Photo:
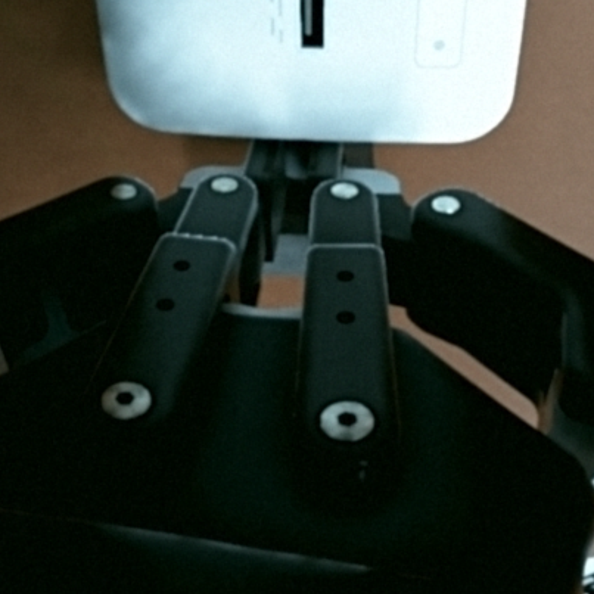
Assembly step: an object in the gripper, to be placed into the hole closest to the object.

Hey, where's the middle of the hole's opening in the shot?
(303, 198)
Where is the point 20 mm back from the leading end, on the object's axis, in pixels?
(299, 101)
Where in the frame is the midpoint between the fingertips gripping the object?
(303, 142)
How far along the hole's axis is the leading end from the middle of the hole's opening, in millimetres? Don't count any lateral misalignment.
9.9 mm
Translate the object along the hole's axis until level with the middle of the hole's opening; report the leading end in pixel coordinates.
(302, 198)
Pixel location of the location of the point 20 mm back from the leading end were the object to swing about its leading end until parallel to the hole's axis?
(299, 105)
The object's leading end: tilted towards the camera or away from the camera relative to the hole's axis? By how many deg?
4° towards
